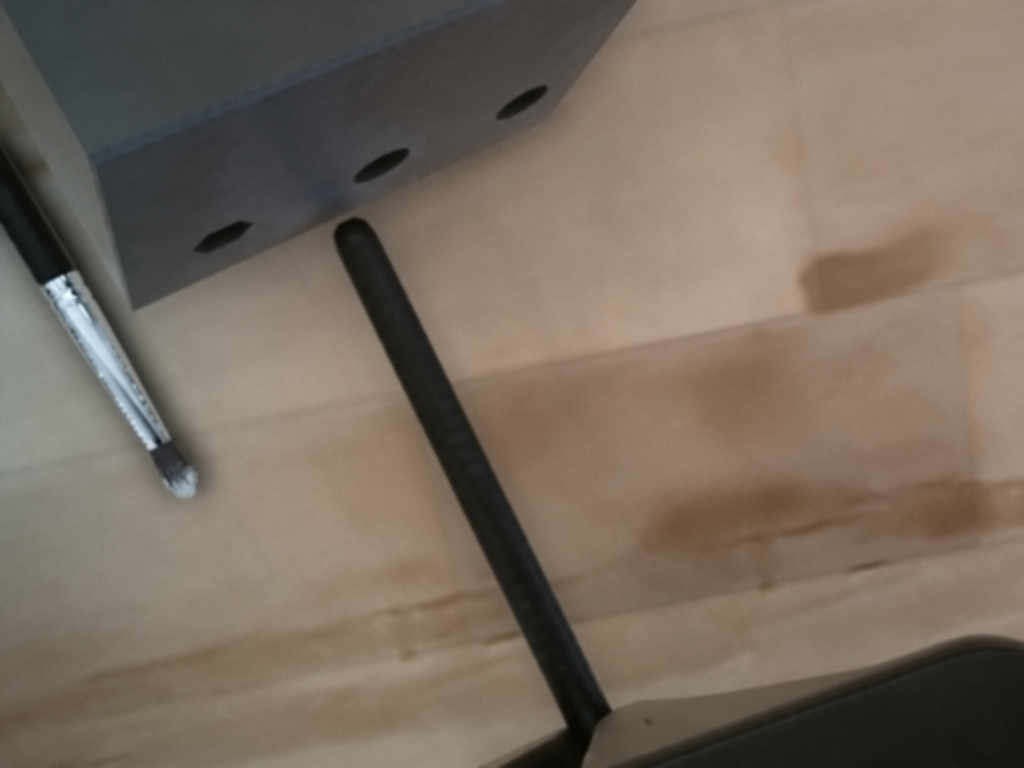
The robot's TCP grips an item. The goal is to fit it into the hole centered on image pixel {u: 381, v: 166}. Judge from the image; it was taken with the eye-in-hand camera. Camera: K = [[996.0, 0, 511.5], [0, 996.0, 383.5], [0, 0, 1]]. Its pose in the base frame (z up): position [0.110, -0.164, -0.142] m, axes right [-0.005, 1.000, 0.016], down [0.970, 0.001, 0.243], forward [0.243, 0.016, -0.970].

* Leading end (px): (345, 220)
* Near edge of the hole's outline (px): (378, 157)
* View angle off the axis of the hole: 75.0 degrees
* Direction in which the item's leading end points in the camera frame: [-0.41, -0.88, -0.24]
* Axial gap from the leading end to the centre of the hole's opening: 1.6 mm
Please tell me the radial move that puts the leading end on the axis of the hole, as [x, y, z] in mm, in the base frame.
[-4.6, 5.4, 5.1]
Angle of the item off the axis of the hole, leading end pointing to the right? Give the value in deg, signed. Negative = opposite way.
3.9
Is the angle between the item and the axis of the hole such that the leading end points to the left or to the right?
Right
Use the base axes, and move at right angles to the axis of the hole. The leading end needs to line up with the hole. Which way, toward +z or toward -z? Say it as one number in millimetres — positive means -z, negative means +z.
-5.1
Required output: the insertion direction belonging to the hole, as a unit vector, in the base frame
[-0.84, -0.50, -0.23]
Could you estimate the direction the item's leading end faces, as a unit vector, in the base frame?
[-0.91, -0.42, 0.01]
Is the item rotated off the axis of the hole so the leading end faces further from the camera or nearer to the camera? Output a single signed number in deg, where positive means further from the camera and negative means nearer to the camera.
-14.7
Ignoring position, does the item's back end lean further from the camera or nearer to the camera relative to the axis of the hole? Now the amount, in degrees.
Further, 14.7 degrees
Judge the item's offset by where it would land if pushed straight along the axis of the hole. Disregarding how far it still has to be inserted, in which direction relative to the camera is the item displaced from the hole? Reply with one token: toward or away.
away
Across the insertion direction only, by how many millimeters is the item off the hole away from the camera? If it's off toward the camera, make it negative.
+6.2 mm
